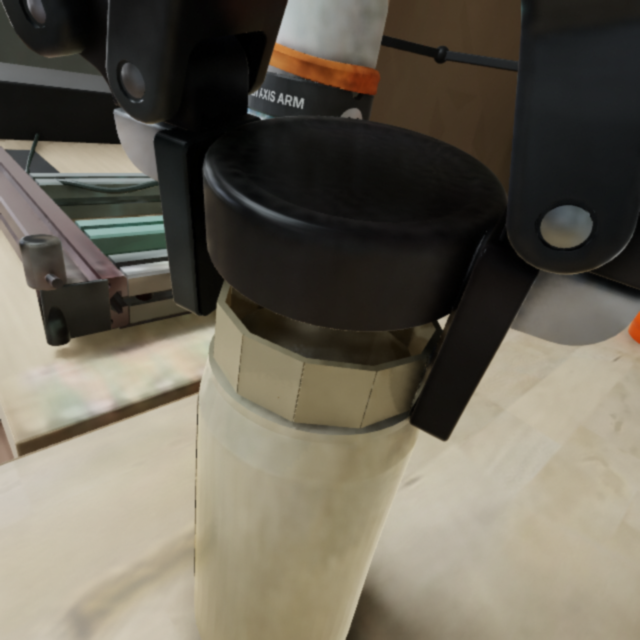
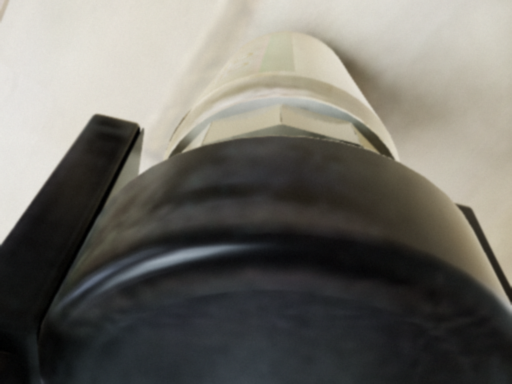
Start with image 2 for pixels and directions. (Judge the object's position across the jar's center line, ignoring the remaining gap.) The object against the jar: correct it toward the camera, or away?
away
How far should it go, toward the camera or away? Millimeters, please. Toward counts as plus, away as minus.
-2.1 mm
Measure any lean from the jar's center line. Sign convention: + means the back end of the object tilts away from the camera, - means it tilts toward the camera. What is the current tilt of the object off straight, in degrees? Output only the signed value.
+11
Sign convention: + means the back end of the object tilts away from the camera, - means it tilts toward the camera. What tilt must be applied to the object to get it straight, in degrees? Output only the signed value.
-11
